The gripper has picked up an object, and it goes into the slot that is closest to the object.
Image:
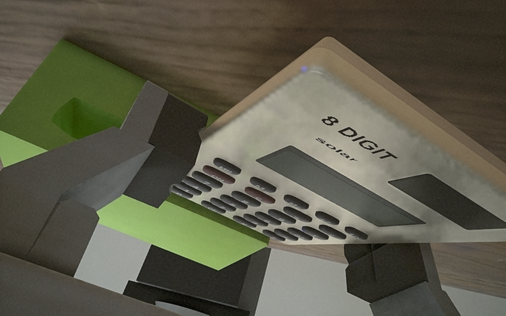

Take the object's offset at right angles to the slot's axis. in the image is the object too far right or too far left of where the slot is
too far right

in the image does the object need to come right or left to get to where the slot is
left

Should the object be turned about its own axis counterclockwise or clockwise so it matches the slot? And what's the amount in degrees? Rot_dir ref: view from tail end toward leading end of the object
1 degree clockwise

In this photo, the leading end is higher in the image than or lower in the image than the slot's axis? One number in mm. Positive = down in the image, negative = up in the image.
20.7

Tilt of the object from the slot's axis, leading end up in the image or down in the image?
up

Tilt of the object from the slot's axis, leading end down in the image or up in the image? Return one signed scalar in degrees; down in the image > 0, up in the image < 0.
-12

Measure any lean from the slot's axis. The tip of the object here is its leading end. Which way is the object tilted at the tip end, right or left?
Left

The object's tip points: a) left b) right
a

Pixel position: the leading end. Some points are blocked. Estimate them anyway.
(222, 206)

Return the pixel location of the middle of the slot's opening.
(143, 148)

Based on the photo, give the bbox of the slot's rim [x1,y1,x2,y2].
[51, 98, 221, 192]

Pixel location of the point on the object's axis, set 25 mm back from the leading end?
(258, 198)

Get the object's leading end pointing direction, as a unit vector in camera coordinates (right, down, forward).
[-0.48, 0.19, 0.85]

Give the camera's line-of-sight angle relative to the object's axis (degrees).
25

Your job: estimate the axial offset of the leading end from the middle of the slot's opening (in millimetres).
9.1

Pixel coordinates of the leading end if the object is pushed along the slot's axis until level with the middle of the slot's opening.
(213, 213)
